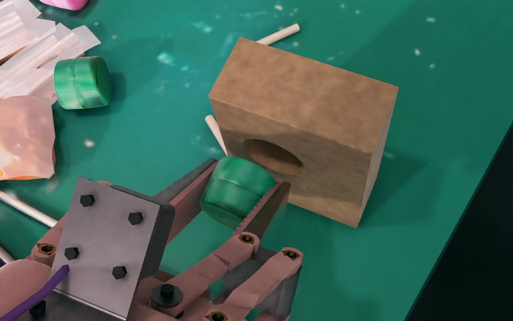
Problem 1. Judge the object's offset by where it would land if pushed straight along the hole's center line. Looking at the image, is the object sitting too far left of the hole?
Yes
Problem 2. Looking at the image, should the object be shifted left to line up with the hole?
No
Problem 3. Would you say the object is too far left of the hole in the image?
Yes
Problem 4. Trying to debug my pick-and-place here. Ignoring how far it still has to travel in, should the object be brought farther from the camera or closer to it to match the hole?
Closer
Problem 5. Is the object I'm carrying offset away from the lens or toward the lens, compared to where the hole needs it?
It's offset away from the lens.
